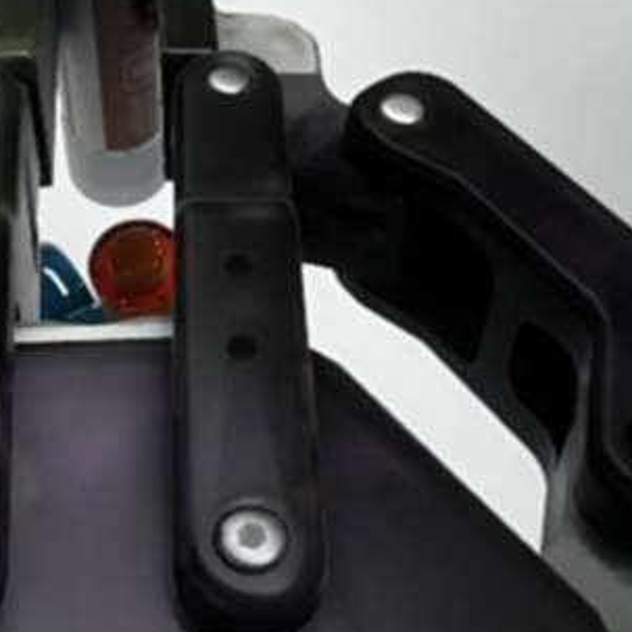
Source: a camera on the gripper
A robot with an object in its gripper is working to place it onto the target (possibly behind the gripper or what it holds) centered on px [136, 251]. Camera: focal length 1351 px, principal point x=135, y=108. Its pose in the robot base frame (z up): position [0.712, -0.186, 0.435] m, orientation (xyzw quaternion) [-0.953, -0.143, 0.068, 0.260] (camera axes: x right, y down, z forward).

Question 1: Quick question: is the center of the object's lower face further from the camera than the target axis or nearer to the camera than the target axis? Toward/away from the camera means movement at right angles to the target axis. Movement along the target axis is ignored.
further
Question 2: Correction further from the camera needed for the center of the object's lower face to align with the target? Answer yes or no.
no
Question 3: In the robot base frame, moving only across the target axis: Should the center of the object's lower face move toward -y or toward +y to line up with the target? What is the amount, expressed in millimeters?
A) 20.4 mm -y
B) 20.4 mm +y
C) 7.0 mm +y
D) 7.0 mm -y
D
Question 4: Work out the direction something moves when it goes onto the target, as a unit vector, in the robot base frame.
[0.00, 0.00, -1.00]
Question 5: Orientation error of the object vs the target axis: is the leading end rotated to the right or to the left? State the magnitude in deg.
2° left
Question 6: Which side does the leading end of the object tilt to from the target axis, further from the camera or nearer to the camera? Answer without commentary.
nearer
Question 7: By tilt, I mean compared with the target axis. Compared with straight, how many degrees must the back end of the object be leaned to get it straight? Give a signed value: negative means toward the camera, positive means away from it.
-4°
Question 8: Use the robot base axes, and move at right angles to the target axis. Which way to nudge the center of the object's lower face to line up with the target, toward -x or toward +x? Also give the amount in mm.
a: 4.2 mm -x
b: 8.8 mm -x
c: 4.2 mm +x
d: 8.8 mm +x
c
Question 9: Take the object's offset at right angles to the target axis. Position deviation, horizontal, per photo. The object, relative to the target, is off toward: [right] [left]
Left
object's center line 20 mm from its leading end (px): x=114, y=95
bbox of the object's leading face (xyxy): [67, 119, 173, 208]
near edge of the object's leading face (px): x=126, y=208
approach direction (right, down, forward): [0.05, 0.51, 0.86]
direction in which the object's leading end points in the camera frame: [0.04, 0.57, 0.82]
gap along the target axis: 18.7 mm
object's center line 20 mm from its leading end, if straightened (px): x=112, y=102
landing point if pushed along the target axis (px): x=126, y=212
